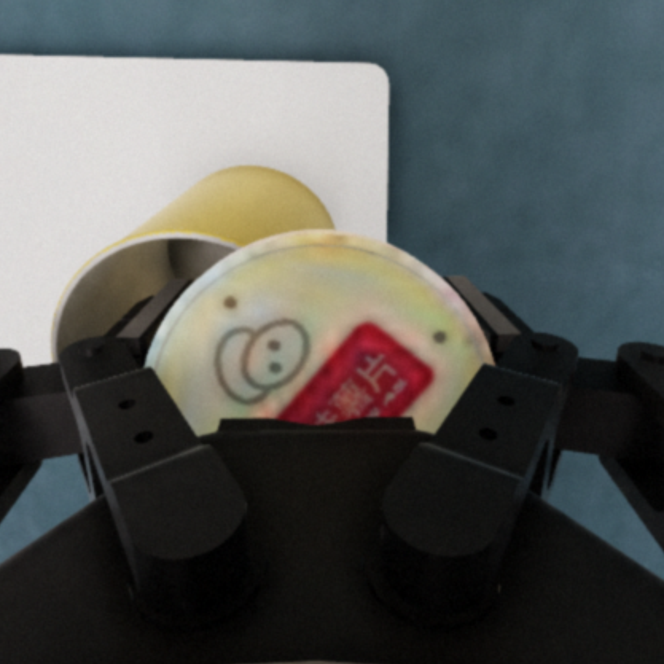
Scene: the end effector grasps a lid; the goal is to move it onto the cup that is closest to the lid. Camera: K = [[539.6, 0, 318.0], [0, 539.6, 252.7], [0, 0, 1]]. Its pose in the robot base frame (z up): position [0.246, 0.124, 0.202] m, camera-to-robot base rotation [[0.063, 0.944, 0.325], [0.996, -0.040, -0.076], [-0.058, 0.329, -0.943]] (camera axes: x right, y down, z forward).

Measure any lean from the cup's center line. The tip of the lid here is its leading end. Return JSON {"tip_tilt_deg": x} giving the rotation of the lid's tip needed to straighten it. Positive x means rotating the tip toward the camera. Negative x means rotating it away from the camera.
{"tip_tilt_deg": 12.6}

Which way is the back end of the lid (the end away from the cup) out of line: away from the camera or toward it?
Toward it

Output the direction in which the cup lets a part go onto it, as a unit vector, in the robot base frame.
[0.00, 0.00, -1.00]

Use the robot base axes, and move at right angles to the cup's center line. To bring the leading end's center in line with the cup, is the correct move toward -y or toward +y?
-y

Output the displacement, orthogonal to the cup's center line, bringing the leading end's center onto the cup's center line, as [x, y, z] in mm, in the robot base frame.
[-1.2, -30.9, 0.0]

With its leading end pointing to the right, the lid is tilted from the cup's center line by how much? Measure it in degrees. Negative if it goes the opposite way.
-0.3

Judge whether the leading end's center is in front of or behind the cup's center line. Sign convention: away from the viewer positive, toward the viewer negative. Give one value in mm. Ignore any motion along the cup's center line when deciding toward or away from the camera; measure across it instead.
-10.0

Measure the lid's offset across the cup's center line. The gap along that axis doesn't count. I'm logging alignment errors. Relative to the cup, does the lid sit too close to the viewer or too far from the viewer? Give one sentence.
It sits too close to the viewer.
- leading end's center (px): (319,395)
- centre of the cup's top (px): (190,367)
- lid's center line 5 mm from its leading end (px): (319,405)
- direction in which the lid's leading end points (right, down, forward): [-0.01, -0.13, 0.99]
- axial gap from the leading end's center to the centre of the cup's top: 10.7 mm
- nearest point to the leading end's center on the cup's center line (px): (176,394)
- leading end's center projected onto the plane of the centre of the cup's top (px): (322,369)
